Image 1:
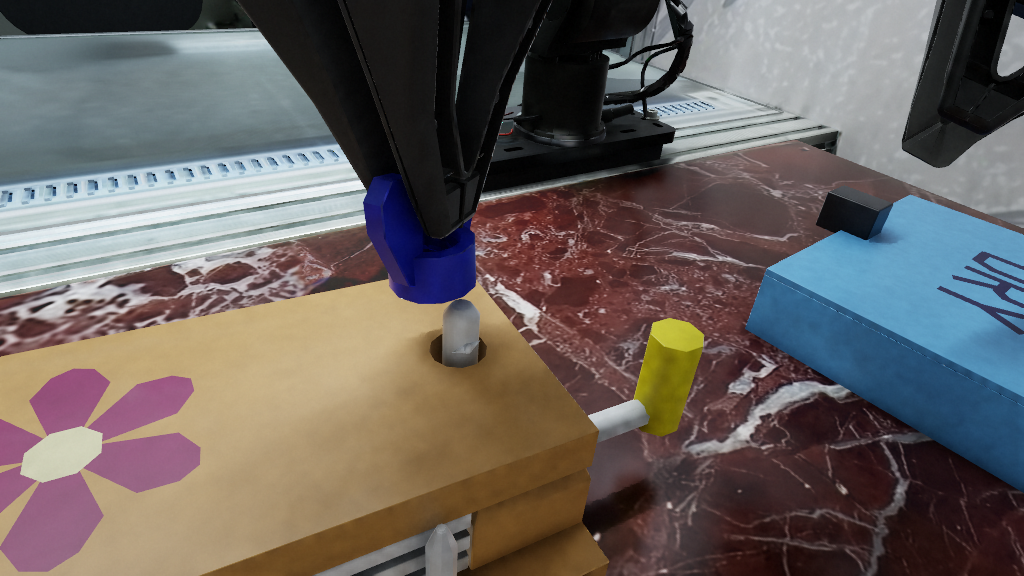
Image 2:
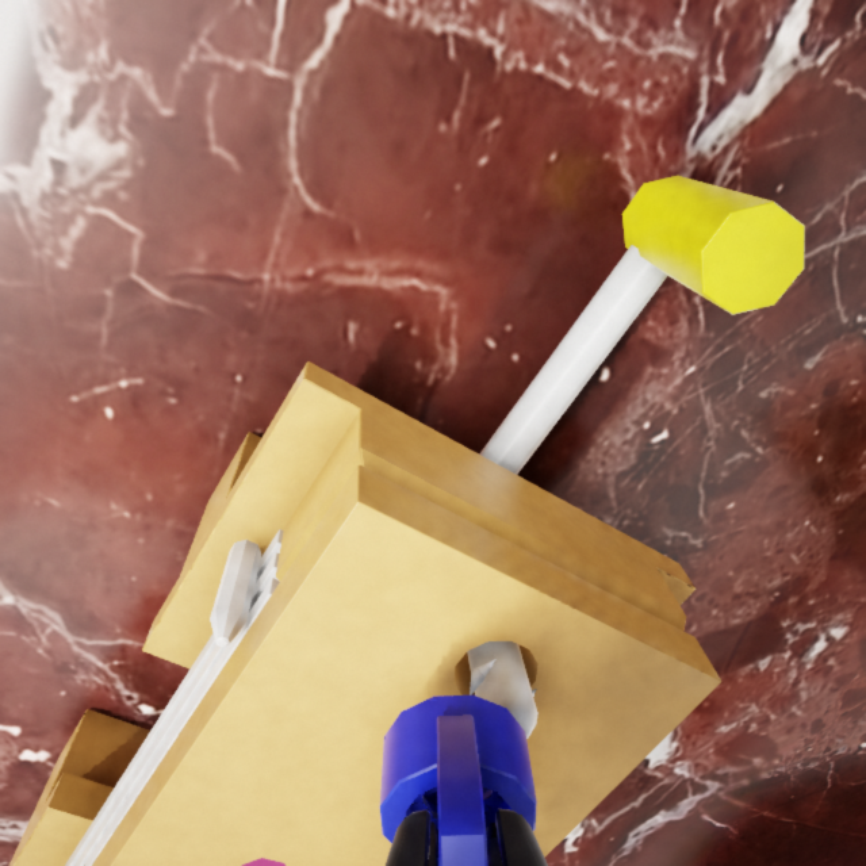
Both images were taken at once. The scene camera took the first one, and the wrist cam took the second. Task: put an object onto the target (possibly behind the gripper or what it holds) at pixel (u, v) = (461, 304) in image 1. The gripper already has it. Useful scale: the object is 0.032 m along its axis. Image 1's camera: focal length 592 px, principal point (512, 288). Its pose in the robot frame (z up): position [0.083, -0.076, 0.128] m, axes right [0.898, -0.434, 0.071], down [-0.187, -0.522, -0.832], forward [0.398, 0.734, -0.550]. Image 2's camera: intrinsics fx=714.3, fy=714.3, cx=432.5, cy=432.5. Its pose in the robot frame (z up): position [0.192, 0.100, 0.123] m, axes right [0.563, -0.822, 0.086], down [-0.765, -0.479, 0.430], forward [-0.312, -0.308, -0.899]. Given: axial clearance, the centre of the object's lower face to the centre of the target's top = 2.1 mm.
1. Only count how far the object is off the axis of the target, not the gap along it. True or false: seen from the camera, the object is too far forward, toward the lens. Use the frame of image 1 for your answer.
False

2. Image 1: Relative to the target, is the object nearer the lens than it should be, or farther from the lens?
Farther

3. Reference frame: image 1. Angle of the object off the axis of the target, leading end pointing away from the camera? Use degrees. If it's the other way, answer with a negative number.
-3

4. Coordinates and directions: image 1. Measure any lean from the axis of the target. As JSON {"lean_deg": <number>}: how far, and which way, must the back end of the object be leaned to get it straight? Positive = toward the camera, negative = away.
{"lean_deg": 3}

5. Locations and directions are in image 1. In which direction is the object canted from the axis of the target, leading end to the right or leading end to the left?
Right

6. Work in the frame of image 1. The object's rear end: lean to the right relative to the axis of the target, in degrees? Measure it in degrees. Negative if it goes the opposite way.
-3
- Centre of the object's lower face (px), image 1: (433, 282)
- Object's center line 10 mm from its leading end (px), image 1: (431, 246)
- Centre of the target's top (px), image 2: (512, 735)
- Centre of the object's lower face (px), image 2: (454, 745)
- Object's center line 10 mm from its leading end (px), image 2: (457, 804)
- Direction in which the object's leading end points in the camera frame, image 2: [-0.01, -0.43, 0.90]
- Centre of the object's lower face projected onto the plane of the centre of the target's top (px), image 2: (453, 733)
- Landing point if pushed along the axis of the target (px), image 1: (433, 289)
